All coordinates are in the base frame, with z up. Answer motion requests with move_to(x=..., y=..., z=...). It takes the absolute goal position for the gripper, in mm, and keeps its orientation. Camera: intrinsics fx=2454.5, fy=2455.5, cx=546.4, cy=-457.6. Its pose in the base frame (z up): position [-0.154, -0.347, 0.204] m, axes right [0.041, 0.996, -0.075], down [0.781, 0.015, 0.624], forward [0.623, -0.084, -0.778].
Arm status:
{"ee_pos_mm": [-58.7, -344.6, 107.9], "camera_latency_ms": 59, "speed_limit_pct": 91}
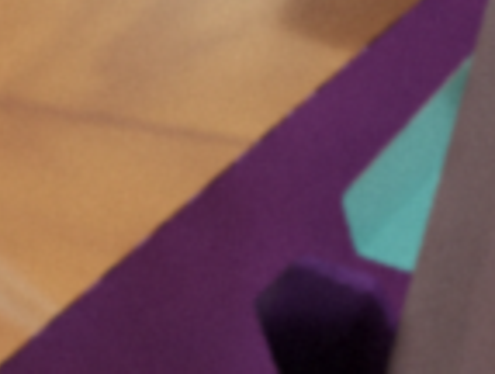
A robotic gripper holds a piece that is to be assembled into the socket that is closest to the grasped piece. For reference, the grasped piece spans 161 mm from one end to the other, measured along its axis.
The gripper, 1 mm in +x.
move_to(x=-57.7, y=-344.6, z=107.9)
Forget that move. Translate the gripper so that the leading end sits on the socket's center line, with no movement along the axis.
move_to(x=-58.4, y=-343.9, z=105.2)
